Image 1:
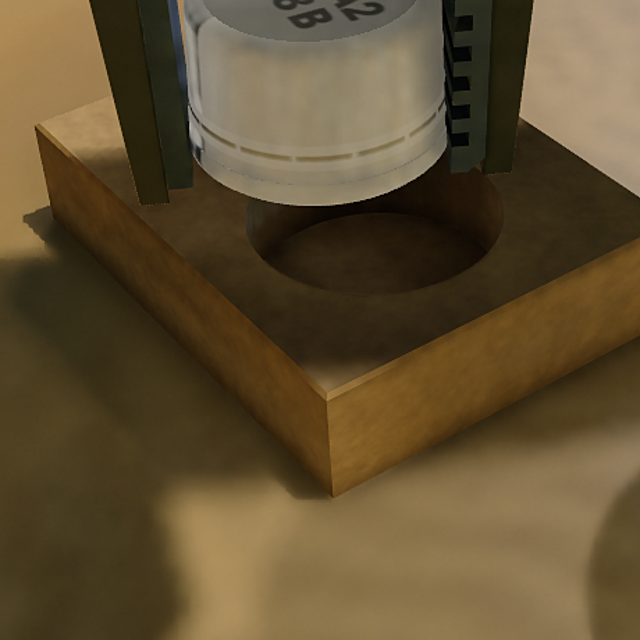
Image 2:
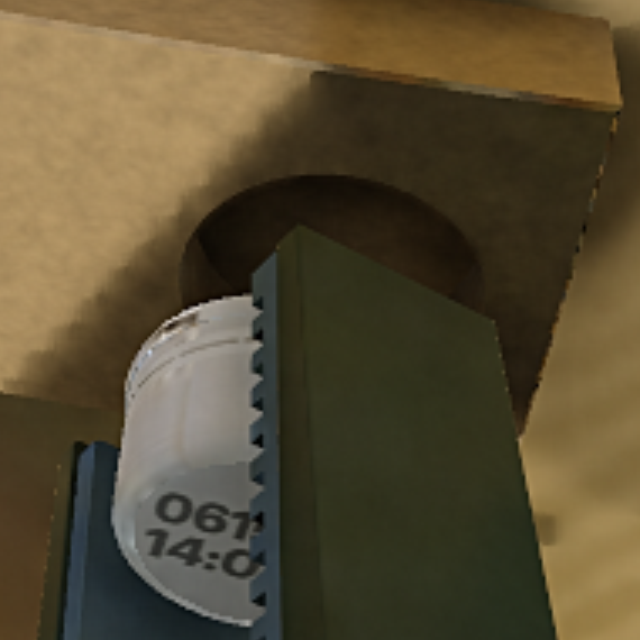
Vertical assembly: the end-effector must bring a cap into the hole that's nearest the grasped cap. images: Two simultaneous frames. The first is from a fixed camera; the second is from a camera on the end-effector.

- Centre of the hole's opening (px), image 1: (374, 213)
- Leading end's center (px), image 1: (320, 134)
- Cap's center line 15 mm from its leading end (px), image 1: (314, 22)
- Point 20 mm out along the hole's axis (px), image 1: (369, 74)
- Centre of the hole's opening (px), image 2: (331, 294)
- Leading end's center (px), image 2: (283, 401)
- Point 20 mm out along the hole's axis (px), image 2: (318, 431)
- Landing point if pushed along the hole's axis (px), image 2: (292, 322)
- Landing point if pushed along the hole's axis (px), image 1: (325, 214)
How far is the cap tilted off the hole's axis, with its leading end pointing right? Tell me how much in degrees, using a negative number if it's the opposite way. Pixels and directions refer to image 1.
0
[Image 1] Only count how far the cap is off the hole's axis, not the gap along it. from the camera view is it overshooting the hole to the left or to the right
to the left
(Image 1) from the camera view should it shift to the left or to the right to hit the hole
to the right
